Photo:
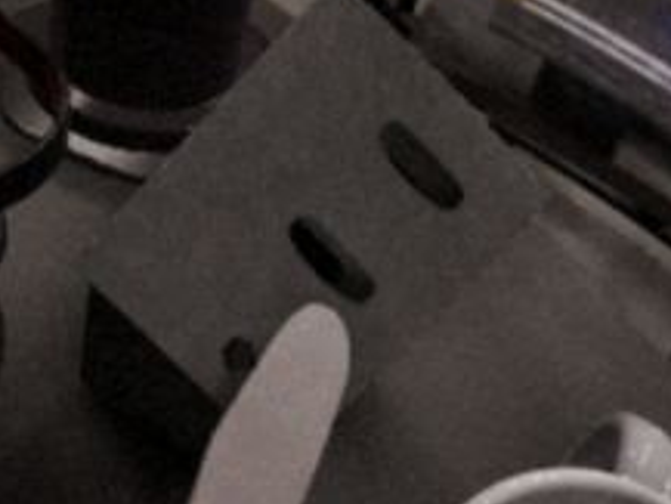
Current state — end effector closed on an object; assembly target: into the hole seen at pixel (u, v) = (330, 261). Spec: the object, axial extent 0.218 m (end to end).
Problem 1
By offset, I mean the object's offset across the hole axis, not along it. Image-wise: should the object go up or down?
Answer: Up

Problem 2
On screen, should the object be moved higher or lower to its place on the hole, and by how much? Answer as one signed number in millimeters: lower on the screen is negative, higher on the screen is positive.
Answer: +9.1 mm

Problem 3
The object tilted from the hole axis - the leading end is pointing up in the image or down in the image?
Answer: Up

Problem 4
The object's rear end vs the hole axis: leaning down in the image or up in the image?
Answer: Down

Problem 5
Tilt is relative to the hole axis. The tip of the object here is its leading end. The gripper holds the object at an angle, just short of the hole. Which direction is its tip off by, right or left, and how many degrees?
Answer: Right, 16 degrees

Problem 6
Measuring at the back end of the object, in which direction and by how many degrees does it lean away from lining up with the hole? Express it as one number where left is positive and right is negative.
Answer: +16°
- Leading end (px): [333, 316]
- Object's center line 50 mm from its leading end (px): [276, 436]

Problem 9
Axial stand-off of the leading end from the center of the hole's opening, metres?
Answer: Unclear when looking along the axis: probably 0.0000 to 0.0110 m. A look from the side would help.
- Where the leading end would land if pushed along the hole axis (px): [326, 310]
